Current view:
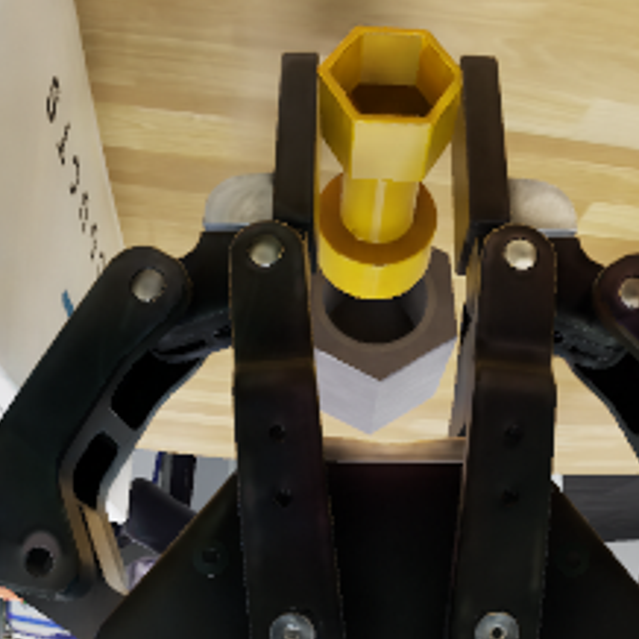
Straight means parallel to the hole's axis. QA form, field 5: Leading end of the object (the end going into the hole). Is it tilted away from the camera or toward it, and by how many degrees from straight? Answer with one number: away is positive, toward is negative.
-2°
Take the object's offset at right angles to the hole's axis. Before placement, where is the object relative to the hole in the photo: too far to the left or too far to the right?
It's too far to the left.
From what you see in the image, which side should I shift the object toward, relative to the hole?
The right
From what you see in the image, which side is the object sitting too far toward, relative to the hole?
The left
